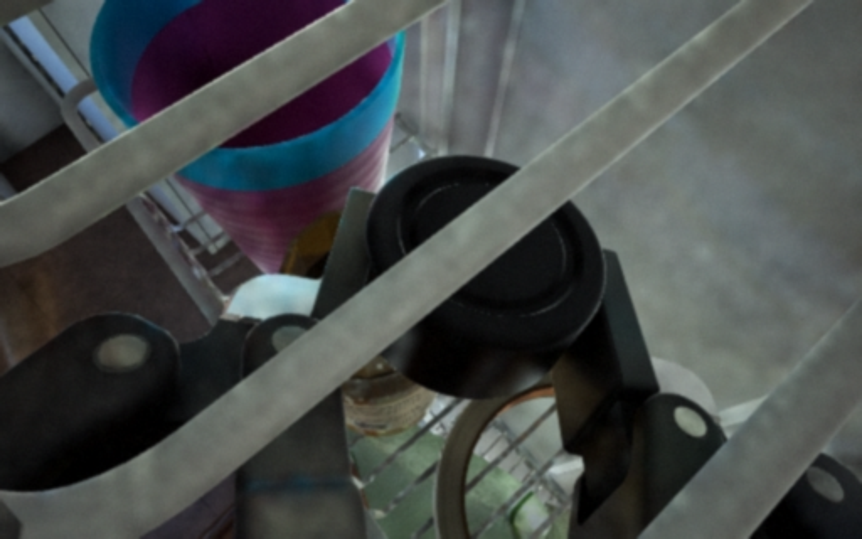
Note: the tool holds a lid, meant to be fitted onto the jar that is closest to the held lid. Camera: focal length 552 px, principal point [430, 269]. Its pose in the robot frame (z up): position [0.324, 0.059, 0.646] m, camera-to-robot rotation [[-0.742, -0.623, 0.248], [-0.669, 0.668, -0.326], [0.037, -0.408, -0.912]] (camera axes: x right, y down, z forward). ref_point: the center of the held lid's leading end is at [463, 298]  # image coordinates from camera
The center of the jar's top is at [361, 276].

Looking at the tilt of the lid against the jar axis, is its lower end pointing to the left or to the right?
Left

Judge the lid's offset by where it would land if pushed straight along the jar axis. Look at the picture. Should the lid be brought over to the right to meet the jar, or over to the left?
left

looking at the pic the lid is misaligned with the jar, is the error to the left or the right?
to the right

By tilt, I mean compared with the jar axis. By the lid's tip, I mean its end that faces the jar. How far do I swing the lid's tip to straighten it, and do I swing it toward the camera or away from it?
13°, away from the camera

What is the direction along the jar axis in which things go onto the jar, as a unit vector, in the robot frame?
[0.00, 0.00, -1.00]

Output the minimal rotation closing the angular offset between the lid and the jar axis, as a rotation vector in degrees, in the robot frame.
[-17, -1, 0]

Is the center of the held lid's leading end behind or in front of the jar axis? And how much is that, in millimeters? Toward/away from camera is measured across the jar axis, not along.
In front, 9 mm

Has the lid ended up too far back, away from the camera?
No

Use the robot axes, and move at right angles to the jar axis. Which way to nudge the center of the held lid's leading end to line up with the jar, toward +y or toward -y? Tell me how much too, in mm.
+y, 8 mm

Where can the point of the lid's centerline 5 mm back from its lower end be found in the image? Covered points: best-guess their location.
[470, 284]

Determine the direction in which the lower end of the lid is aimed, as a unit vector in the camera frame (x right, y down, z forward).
[-0.21, 0.59, 0.78]

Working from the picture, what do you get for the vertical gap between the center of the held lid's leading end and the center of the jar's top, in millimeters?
10 mm

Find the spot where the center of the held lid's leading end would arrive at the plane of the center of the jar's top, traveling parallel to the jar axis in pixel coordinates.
[459, 315]

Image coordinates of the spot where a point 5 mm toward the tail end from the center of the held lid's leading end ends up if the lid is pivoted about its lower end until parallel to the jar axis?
[465, 289]
